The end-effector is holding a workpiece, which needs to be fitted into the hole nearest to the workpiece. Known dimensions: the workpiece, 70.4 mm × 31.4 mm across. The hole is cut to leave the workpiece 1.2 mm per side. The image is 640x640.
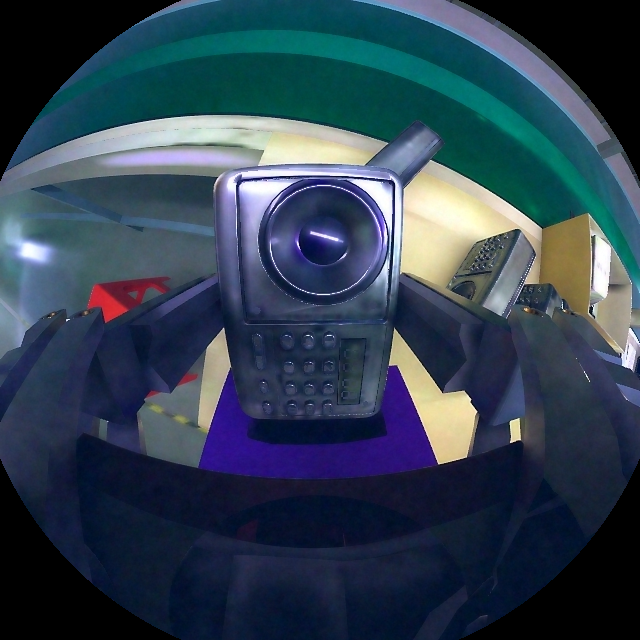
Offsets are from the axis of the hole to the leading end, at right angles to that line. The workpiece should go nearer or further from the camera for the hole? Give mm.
Nearer, 5 mm.

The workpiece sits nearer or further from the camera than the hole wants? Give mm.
Further, 5 mm.

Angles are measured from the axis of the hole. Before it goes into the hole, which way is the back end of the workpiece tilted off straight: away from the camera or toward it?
The back end is tilted 8° away from the camera.

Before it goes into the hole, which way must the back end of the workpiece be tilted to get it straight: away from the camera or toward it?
The back end must be tilted 8° toward the camera.

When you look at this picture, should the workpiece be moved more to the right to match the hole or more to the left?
right
